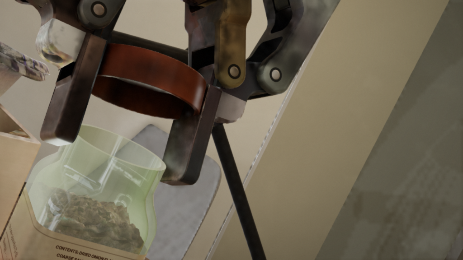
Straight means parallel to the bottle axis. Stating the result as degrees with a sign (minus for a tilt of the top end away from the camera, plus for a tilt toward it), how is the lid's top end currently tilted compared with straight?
-23°

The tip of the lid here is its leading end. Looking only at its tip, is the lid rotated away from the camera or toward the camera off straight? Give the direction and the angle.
Toward the camera, 23°

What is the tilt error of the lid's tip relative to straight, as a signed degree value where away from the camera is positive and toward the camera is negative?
-23°

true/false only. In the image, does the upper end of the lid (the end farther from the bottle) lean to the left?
true
